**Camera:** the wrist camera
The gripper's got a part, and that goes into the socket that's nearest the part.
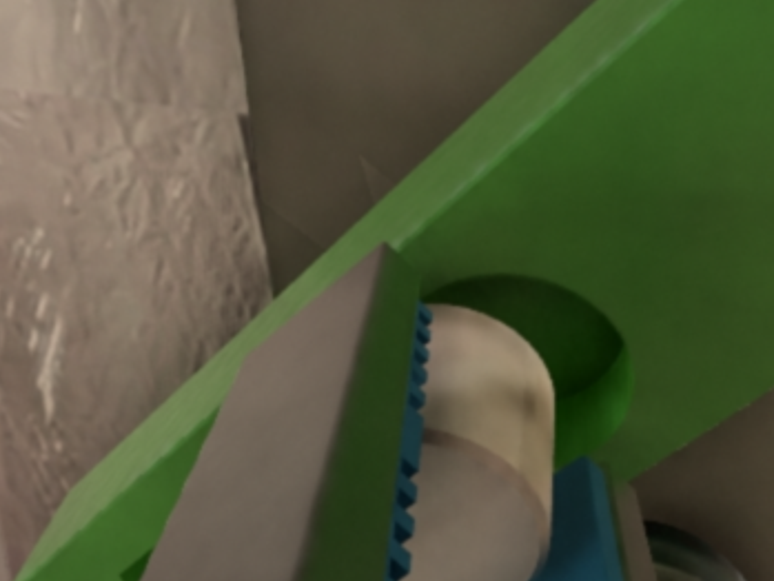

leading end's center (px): [445, 396]
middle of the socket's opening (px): [509, 378]
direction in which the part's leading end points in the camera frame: [0.11, -0.50, 0.86]
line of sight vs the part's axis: 39°
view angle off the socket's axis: 37°
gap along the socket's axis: 3 mm
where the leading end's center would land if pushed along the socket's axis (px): [448, 379]
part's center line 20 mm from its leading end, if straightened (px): [424, 514]
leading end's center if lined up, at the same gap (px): [508, 395]
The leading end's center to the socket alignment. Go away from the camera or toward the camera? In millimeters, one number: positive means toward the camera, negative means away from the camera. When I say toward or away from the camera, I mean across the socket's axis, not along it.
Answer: 2
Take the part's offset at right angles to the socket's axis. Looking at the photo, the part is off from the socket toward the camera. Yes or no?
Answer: No
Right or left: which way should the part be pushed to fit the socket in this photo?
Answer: It should be pushed to the right.
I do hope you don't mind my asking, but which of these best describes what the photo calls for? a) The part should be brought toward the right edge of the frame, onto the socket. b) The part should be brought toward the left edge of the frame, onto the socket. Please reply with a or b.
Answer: a
